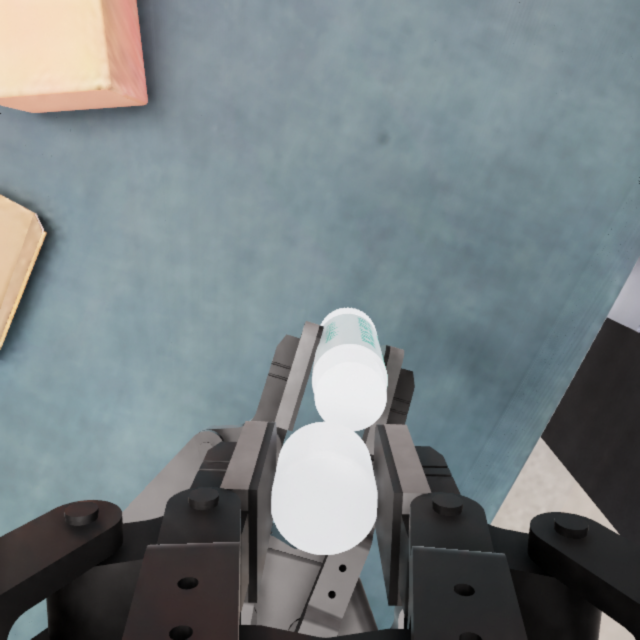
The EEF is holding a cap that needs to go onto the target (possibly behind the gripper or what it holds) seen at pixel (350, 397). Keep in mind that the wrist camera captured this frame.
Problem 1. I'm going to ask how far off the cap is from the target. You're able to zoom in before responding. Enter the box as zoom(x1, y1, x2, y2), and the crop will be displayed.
zoom(220, 290, 460, 530)
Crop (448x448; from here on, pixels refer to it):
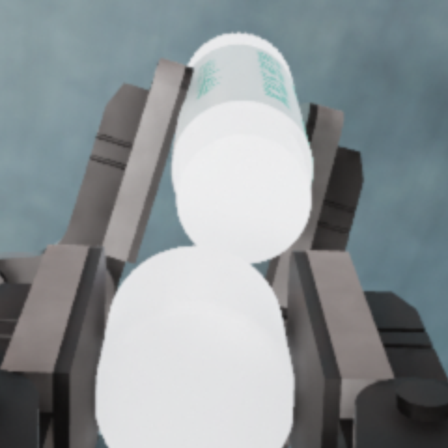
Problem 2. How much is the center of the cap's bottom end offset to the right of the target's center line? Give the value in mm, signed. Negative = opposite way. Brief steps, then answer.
Leading end at [195, 330], target at [243, 200]
Gap along the axis ≈ 22.7 mm
Pushed straight on, it lands at [198, 270]
Its miss has a component of 45.8 px to the left
Scale that way ≈ 6.65 px/mm
Offset = 45.8 / 6.65 = 6.9 mm
=> -6.9
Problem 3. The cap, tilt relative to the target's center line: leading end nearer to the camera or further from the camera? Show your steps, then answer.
If it were straight, the cap would be seen about 23° from end-on
It's seen about 19° from end-on
Its tail end leans 23 - 19 = 4° nearer to the camera, so its leading end points further from the camera
=> further
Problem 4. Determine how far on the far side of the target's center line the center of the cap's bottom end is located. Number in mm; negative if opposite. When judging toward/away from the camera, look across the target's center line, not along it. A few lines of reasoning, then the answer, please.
Leading end at [195, 330], target at [243, 200]
Gap along the axis ≈ 22.7 mm
Pushed straight on, it lands at [198, 270]
Its miss has a component of 69.9 px further from the camera
Scale that way ≈ 6.34 px/mm
Offset = 69.9 / 6.34 = 11.0 mm
=> 11.0
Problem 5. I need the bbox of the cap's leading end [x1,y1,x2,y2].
[107, 245, 283, 414]
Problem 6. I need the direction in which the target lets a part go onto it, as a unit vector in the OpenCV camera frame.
[0.03, -0.19, 0.98]
